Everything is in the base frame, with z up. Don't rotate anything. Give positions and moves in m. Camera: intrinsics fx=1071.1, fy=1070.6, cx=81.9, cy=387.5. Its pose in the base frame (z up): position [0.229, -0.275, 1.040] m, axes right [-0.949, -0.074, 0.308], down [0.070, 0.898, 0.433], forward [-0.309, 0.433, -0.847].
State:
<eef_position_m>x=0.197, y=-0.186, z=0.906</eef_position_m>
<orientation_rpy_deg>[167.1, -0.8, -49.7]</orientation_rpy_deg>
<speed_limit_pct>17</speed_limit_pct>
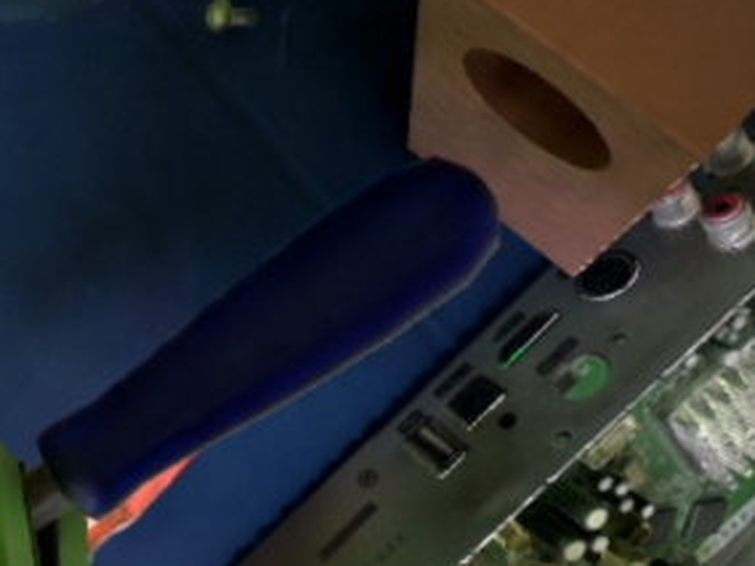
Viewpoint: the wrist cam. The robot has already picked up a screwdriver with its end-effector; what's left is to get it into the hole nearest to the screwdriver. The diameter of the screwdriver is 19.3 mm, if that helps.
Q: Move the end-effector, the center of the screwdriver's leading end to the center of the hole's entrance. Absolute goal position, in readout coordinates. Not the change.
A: x=0.191, y=-0.196, z=0.905

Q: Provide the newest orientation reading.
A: [167.1, -0.8, -49.7]
